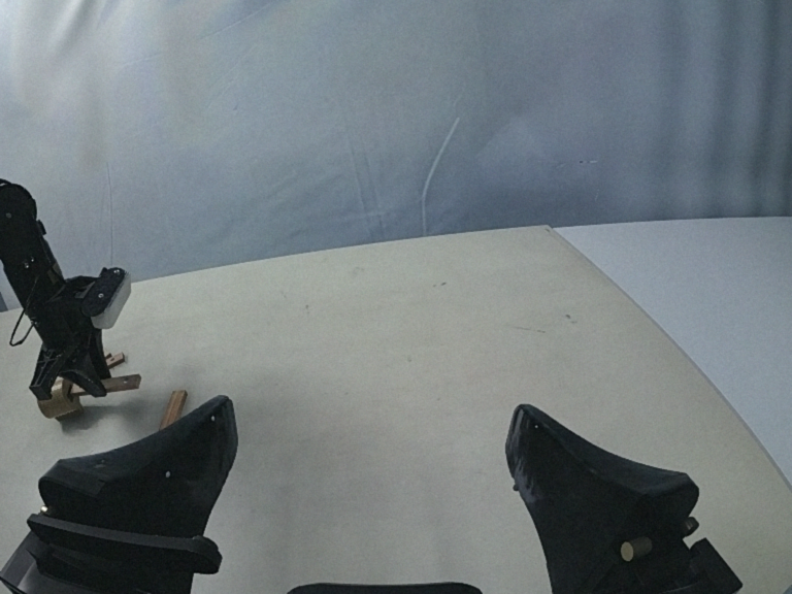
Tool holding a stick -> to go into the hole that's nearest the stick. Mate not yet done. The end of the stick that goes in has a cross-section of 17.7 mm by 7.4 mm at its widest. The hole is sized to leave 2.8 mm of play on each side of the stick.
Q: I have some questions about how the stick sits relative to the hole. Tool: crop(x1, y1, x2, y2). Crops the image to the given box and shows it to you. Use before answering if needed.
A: crop(20, 330, 130, 440)
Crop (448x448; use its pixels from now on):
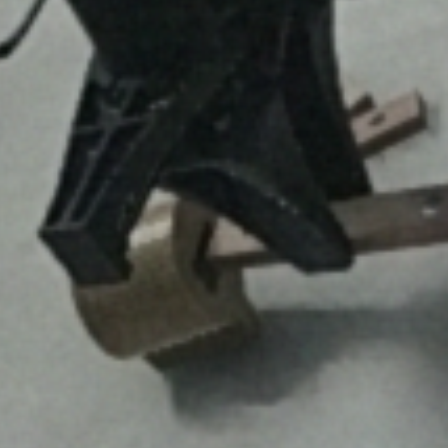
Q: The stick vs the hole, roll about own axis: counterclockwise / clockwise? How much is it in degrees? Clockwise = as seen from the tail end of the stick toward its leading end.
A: Hard to tell from this view: somewhere between 19° clockwise and 15° counterclockwise. I'd look again from closer, or from another side.
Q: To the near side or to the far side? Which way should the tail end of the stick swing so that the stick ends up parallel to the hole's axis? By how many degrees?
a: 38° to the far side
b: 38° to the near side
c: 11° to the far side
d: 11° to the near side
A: c
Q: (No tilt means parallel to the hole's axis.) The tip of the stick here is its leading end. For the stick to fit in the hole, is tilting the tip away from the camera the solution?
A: No
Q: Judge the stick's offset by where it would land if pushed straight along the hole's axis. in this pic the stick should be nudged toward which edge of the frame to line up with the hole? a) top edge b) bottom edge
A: b
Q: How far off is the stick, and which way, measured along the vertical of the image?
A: 3.3 mm toward the top
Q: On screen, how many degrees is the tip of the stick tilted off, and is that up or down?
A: 8°, up
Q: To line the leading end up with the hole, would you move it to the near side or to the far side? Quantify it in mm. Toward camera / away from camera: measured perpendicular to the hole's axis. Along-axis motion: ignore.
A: Can't tell exactly from this view: somewhere between 11.0 mm to the near side and 1.0 mm to the far side. A closer look or another angle would help.
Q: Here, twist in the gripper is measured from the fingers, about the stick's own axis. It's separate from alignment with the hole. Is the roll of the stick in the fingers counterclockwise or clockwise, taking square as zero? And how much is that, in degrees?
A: Hard to tell from this view: probably between 10° clockwise and 24° counterclockwise. A closer look or another angle would help.
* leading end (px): [218, 243]
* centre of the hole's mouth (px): [209, 258]
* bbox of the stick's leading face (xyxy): [203, 214, 233, 272]
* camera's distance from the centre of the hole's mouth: 53.2 cm
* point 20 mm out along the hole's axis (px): [256, 241]
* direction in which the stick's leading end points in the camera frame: [-0.97, 0.18, -0.17]
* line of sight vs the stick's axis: 48°
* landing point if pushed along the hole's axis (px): [206, 247]
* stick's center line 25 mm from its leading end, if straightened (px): [277, 222]
